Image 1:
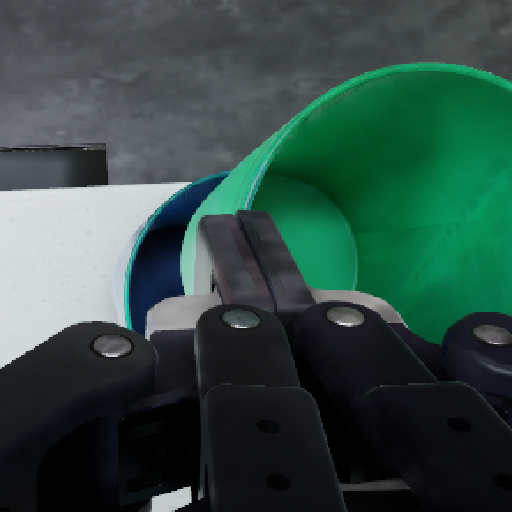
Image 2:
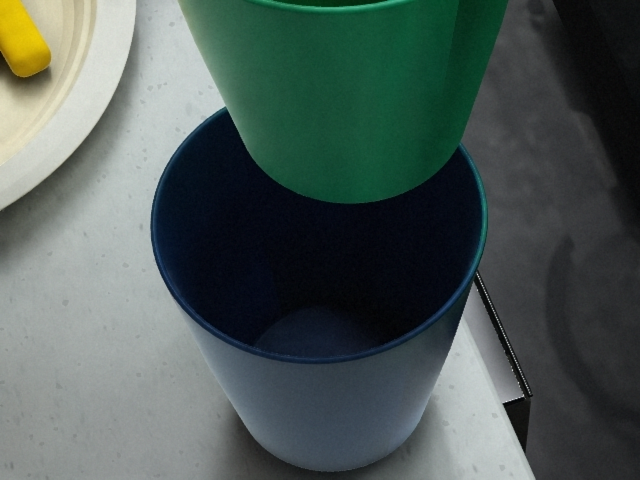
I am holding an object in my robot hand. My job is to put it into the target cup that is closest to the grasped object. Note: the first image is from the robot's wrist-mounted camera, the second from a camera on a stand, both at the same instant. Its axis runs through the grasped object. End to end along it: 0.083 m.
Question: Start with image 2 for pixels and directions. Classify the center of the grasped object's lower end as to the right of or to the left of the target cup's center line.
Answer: Right
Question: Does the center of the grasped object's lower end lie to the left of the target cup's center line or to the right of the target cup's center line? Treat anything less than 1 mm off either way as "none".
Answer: Right
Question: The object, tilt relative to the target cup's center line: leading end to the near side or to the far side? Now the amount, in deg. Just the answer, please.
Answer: 0°
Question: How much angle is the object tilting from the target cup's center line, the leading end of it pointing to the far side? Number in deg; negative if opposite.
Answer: 0
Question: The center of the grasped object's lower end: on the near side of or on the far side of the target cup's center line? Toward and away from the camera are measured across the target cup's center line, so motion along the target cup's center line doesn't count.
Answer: Far side
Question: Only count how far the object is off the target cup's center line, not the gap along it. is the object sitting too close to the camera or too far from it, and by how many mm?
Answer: too far from the camera, 7.4 mm
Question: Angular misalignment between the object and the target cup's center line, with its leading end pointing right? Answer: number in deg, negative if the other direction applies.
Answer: 0
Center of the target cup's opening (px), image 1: (249, 297)
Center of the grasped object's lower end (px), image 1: (270, 264)
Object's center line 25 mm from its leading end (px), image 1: (308, 266)
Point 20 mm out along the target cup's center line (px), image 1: (274, 300)
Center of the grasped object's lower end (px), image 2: (352, 109)
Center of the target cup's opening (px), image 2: (318, 214)
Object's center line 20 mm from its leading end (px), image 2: (349, 54)
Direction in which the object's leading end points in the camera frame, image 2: [0.05, 0.54, 0.84]
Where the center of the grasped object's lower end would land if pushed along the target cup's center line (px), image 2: (356, 185)
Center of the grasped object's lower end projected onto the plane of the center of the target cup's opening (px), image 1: (233, 262)
